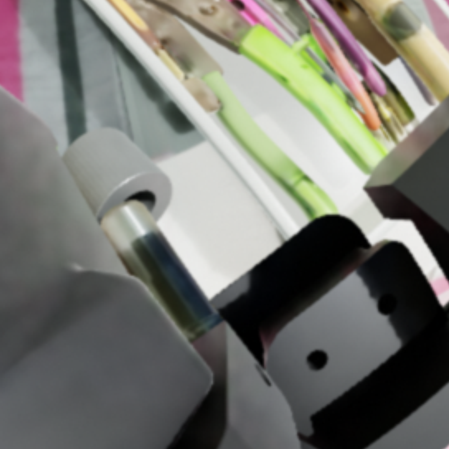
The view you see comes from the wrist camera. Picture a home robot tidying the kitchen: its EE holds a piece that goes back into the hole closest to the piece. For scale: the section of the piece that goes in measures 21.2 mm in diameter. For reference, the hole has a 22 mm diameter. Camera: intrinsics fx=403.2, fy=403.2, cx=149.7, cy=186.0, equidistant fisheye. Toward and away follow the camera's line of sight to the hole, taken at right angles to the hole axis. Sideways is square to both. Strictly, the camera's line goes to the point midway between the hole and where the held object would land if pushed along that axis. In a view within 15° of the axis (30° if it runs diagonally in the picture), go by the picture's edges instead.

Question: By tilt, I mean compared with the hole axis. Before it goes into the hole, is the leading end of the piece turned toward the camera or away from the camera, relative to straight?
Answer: toward
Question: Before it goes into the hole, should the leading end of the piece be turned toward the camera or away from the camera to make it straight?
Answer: away
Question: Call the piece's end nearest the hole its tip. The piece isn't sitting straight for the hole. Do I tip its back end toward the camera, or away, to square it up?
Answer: Toward
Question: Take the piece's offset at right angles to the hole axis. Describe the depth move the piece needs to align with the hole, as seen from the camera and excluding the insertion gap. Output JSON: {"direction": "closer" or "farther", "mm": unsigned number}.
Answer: {"direction": "farther", "mm": 8.1}
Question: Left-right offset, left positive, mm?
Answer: 6.1 mm
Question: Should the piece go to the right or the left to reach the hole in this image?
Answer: The right
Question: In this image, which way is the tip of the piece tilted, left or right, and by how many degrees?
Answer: Right, 7 degrees
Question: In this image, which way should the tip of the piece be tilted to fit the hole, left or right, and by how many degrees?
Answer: Left, 7 degrees
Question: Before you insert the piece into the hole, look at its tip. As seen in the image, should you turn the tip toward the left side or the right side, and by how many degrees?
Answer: The left side, 7 degrees
